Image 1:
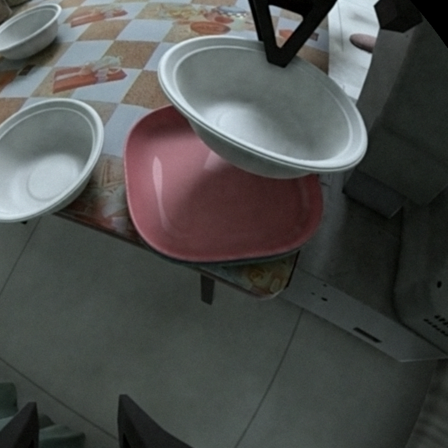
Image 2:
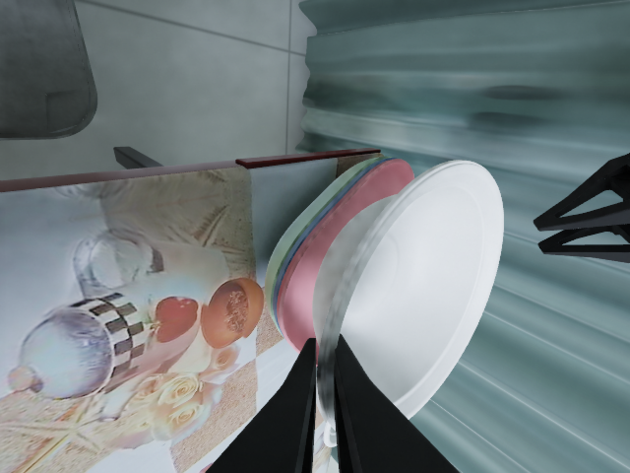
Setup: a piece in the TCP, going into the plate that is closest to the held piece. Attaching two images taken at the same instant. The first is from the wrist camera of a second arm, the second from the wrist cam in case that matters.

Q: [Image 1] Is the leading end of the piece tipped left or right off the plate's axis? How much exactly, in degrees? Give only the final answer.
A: 10° left

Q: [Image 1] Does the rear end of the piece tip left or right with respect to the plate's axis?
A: Right

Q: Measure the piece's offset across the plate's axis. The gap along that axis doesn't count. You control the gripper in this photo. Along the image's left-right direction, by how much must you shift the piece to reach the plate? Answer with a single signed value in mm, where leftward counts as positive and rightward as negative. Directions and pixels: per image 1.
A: +23 mm

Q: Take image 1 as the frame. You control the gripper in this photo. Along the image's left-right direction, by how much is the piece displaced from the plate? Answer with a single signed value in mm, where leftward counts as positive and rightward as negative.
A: -23 mm

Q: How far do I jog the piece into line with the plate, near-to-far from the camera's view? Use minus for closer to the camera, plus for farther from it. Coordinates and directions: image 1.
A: -22 mm

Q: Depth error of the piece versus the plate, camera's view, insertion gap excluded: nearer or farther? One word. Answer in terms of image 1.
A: farther

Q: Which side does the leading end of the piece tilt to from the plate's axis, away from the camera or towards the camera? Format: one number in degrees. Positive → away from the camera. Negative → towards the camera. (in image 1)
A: -7

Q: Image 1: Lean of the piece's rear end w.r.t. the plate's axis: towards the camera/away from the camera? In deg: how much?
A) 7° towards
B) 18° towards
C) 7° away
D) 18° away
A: C
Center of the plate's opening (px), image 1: [220, 164]
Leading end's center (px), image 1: [254, 132]
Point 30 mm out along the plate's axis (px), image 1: [220, 137]
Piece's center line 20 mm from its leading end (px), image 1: [261, 111]
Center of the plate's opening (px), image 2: [366, 272]
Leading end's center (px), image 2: [367, 274]
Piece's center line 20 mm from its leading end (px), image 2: [395, 289]
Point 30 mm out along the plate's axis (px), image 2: [403, 292]
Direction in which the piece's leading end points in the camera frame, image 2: [-0.60, -0.28, 0.75]
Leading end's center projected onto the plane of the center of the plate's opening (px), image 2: [347, 263]
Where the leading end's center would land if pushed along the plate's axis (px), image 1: [253, 146]
